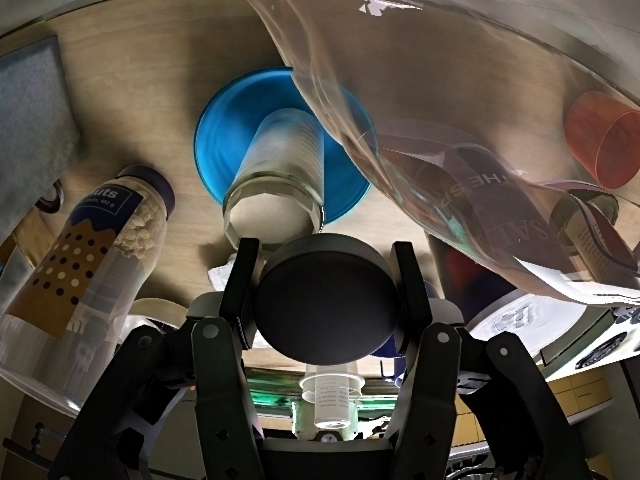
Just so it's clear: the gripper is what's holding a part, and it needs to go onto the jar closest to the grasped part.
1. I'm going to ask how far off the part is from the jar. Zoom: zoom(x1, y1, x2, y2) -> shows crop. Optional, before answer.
zoom(160, 140, 460, 440)
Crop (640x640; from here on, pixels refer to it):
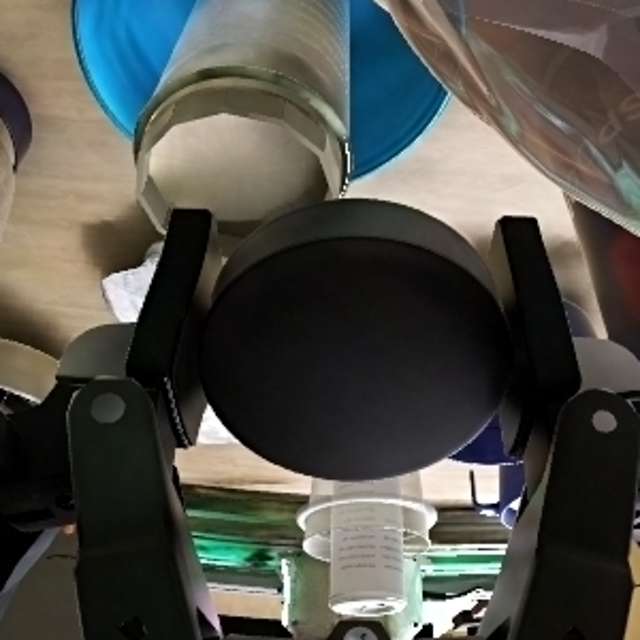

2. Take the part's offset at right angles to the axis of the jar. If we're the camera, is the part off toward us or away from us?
toward us

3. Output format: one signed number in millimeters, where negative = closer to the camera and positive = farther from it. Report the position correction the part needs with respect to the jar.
3

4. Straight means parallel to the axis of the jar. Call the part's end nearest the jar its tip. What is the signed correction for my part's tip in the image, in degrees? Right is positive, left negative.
-2°

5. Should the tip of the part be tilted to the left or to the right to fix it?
The tip should be tilted to the left.

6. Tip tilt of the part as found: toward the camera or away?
As found, the tip is tilted 18° away from the camera.

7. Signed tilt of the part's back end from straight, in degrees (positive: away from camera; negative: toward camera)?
-18°
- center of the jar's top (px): [234, 194]
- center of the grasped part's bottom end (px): [355, 332]
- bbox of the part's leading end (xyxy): [209, 197, 500, 436]
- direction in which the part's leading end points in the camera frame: [0.01, -0.43, 0.91]
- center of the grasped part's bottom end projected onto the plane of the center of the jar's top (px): [354, 194]
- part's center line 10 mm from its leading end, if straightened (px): [355, 381]
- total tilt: 18°
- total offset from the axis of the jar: 25 mm
